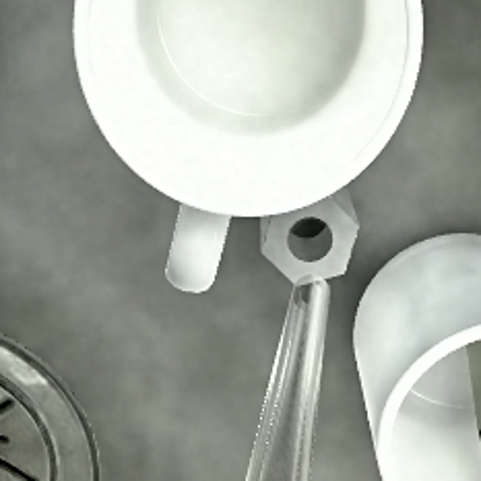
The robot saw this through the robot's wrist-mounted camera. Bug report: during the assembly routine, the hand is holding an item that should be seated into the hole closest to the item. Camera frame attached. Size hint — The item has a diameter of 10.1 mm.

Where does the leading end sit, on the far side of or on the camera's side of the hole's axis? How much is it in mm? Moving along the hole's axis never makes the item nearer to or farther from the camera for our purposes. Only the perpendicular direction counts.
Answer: far side, 7.6 mm
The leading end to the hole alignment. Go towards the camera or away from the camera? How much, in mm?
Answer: towards, 7.6 mm
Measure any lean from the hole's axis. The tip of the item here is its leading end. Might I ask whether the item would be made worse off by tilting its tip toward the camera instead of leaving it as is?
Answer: No
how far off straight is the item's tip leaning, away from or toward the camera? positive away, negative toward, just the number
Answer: +5°
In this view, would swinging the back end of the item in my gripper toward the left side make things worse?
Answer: Yes
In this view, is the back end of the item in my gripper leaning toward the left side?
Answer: Yes
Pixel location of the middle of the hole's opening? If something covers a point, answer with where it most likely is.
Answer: x=310, y=239
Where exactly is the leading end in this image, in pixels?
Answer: x=311, y=293
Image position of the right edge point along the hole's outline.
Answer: x=332, y=236
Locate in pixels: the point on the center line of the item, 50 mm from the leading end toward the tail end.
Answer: x=301, y=349
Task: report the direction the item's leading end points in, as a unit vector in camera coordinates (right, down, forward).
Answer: [0.11, -0.39, 0.92]
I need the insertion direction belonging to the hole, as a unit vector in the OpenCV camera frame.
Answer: [0.02, -0.45, 0.89]
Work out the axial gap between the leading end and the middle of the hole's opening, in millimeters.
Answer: 24.5 mm
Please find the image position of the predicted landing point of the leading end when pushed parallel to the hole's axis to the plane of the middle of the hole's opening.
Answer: x=307, y=266
